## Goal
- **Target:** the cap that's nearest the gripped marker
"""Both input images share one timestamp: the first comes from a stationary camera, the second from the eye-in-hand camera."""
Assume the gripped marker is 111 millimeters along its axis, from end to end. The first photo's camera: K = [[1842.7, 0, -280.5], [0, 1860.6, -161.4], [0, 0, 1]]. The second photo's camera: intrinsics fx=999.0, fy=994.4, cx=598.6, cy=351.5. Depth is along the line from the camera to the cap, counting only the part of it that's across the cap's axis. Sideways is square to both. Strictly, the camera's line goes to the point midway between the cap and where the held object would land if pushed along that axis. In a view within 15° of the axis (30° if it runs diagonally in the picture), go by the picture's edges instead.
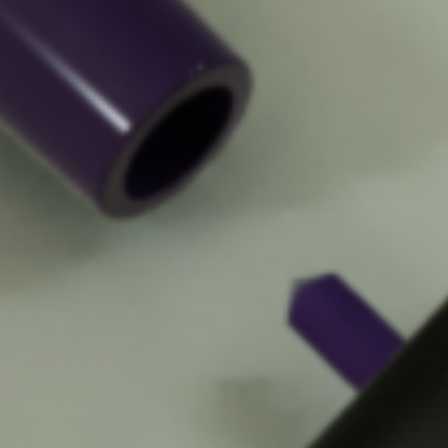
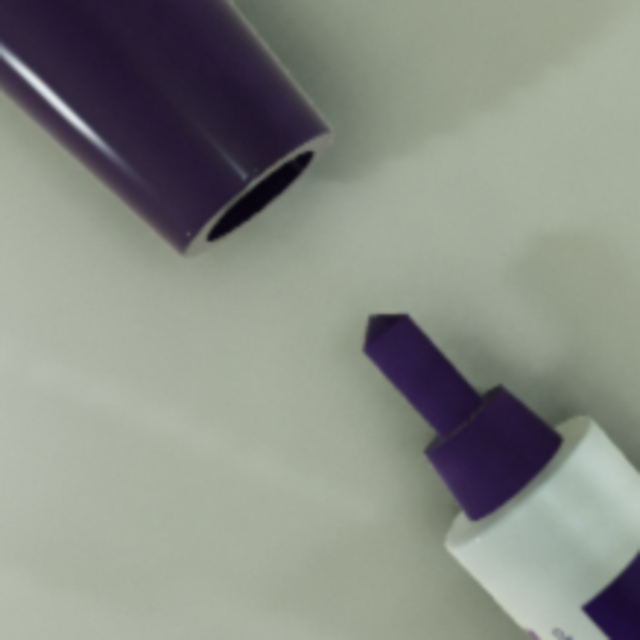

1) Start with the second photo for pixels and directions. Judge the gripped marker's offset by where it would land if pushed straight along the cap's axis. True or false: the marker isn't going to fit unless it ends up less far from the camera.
True
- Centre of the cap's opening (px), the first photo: (179, 143)
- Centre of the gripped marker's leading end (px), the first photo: (291, 279)
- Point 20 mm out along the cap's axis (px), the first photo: (384, 335)
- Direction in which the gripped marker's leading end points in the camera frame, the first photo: [-0.54, -0.56, 0.63]
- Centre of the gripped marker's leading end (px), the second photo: (368, 314)
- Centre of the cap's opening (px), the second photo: (261, 196)
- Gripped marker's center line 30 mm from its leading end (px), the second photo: (595, 566)
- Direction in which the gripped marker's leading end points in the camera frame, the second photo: [-0.64, -0.75, -0.16]
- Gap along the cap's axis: 12.8 mm
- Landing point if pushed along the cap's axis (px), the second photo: (261, 200)
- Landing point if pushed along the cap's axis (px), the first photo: (166, 160)
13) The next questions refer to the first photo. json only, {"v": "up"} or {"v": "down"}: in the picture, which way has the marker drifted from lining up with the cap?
{"v": "down"}
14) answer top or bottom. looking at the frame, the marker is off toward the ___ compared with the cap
bottom
